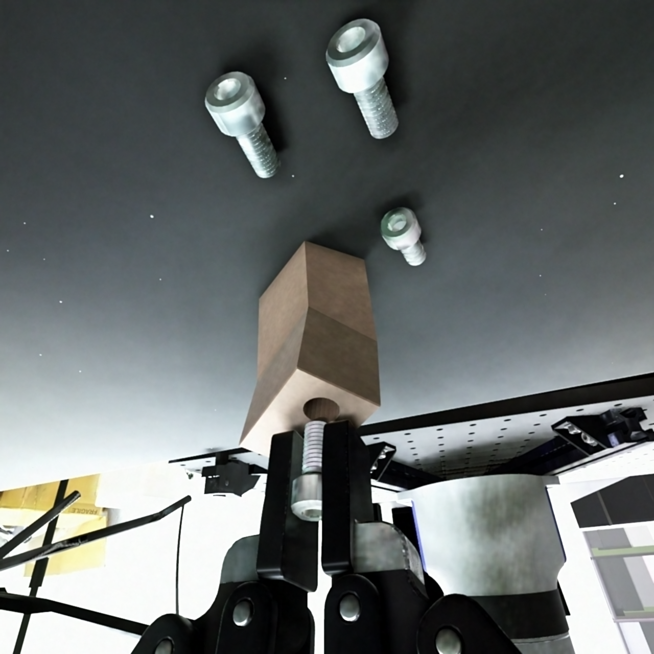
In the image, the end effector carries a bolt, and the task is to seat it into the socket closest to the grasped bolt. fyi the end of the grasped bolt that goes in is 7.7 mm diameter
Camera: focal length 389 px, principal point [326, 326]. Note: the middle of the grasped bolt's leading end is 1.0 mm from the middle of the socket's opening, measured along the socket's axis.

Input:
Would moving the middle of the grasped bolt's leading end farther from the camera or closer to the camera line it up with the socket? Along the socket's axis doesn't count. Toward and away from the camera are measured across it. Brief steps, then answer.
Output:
Leading end at [317, 427], socket at [321, 410]
Gap along the axis ≈ 1.0 mm
Pushed straight in, it lands at [317, 424]
Its miss has a component of 14.9 px farther from the camera
Scale that way ≈ 2.19 px/mm
Offset = 14.9 / 2.19 = 6.8 mm
=> closer
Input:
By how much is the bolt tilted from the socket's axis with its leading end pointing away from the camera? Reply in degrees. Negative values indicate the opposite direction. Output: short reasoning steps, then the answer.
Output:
If it were straight, the bolt would be seen about 52° from end-on
It's seen about 60° from end-on
Its rear end leans 60 - 52 = 8° farther from the camera, so its leading end points closer to the camera
=> -8
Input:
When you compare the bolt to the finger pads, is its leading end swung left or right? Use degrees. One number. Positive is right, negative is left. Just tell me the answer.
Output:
0
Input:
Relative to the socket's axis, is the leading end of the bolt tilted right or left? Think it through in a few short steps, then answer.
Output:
Leading end at [317, 427]
20 mm back along its center line: [314, 494]
If it were straight, that would be at [310, 489]
The difference has a component of 4.6 px right
At about 3.79 px/mm, that's 4.6 / 3.79 = 1.2 mm
Its rear end leans asin(1.2 / 20) = 3° that way, so its leading end points left
=> left
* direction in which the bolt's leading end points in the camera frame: [0.02, -0.71, 0.70]
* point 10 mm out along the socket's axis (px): [318, 438]
